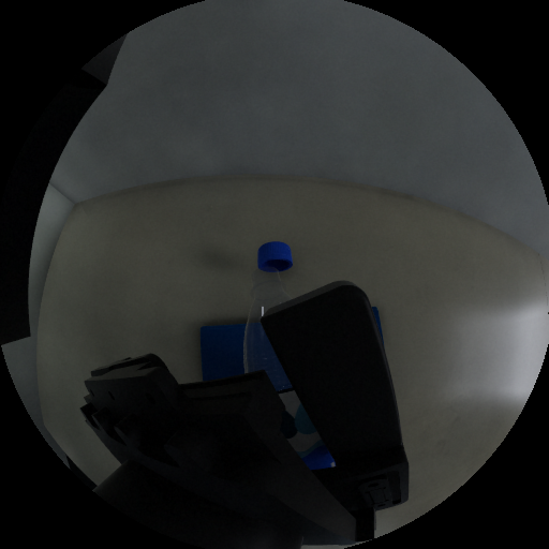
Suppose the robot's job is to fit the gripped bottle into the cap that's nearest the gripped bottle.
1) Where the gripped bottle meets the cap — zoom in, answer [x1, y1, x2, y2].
[210, 230, 320, 340]
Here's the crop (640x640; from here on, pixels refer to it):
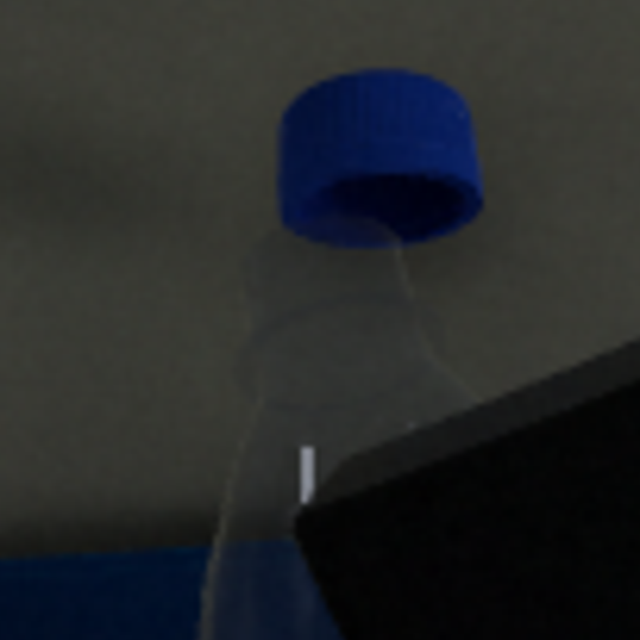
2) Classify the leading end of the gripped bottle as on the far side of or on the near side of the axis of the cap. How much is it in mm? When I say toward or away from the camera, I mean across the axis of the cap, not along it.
Hard to tell from this view: probably between 0 mm and 10 mm to the far side. I'd look again from closer, or from another side.
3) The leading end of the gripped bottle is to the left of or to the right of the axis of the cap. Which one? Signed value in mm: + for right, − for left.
-10
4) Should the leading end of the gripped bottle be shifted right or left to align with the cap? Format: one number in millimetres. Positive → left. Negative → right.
-10
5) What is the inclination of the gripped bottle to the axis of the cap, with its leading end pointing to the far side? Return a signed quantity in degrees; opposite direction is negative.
13
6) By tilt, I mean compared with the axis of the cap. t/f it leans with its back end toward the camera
true
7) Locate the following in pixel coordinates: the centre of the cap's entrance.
[381, 210]
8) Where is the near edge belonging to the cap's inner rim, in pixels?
[381, 174]
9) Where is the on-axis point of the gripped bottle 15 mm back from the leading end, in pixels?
[338, 346]
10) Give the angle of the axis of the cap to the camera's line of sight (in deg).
66
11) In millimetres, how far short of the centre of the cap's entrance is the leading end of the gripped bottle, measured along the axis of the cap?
7 mm
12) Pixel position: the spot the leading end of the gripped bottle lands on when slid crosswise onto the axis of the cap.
[384, 253]
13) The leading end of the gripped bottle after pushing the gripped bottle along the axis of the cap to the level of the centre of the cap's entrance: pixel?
[316, 222]
